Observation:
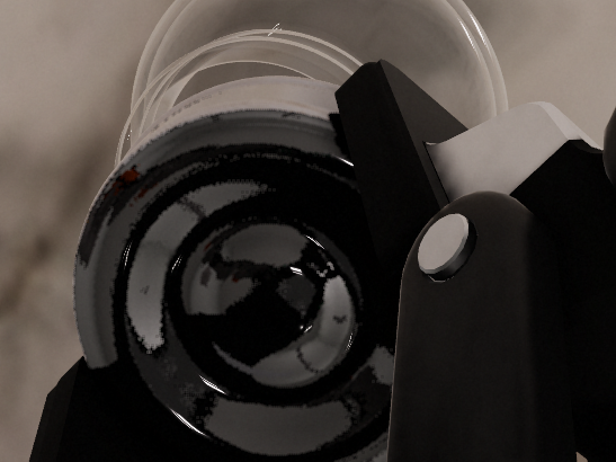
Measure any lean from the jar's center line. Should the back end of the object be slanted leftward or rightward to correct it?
It should be slanted leftward.

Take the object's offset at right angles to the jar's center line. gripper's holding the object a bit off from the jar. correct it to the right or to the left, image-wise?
to the left

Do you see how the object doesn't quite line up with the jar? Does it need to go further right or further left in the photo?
It needs to go further left.

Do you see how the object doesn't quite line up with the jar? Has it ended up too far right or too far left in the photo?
It's ended up too far right.

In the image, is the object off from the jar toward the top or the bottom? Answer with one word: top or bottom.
bottom

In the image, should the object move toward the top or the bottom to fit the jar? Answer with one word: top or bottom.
top

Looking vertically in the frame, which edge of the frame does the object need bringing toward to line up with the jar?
The top edge
